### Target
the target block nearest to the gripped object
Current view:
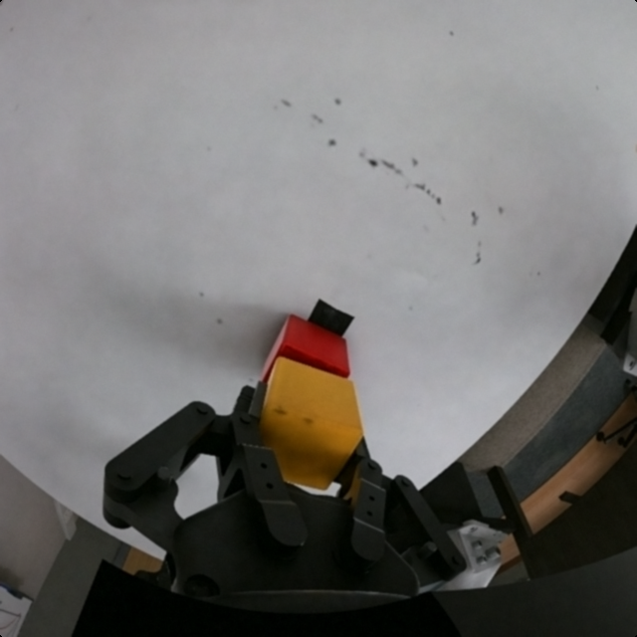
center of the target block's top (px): [300, 387]
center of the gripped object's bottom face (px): [303, 399]
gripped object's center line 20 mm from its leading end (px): [301, 420]
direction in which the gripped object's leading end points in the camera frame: [-0.01, -0.35, 0.94]
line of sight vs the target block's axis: 36°
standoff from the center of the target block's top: 10.6 mm
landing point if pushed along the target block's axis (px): [304, 388]
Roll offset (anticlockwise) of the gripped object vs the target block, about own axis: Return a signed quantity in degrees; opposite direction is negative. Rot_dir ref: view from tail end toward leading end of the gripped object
+5
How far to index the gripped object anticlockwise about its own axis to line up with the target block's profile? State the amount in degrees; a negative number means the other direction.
-5
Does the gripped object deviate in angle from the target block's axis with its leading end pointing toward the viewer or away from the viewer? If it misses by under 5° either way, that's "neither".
neither
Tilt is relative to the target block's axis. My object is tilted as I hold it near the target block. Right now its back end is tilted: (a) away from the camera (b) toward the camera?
b
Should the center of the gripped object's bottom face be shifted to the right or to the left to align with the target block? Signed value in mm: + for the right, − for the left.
-2.3
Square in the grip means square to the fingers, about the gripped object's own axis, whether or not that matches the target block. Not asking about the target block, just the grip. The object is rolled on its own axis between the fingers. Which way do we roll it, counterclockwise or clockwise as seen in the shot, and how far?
Clockwise, 6°
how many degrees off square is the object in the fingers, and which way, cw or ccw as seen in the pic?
6° ccw
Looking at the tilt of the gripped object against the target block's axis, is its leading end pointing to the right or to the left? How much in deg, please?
1° left
